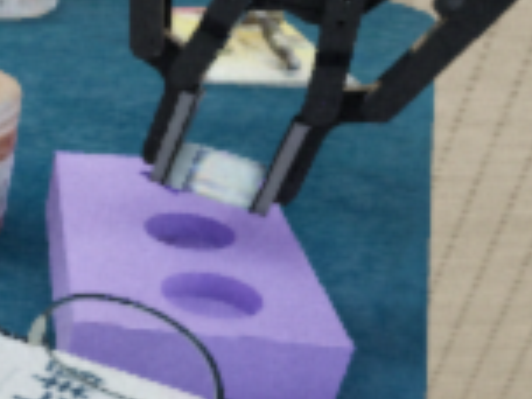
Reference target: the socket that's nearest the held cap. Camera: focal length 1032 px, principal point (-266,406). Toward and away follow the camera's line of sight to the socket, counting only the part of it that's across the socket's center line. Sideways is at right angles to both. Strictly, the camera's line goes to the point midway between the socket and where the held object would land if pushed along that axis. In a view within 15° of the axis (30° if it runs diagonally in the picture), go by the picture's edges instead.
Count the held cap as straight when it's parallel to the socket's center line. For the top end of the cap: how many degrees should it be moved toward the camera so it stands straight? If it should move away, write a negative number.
+21°
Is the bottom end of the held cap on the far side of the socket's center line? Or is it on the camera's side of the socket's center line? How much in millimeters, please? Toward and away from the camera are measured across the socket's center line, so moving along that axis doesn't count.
Hard to tell from this view: somewhere between 0.0 mm and 16.0 mm to the far side. I'd look again from closer, or from another side.
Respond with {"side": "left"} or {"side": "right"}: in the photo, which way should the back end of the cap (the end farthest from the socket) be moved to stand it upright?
{"side": "left"}
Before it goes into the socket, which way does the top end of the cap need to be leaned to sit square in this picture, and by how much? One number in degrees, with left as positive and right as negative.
9°
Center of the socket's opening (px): (189,231)
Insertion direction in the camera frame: [0.01, 0.83, 0.56]
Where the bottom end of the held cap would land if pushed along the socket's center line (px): (197,229)
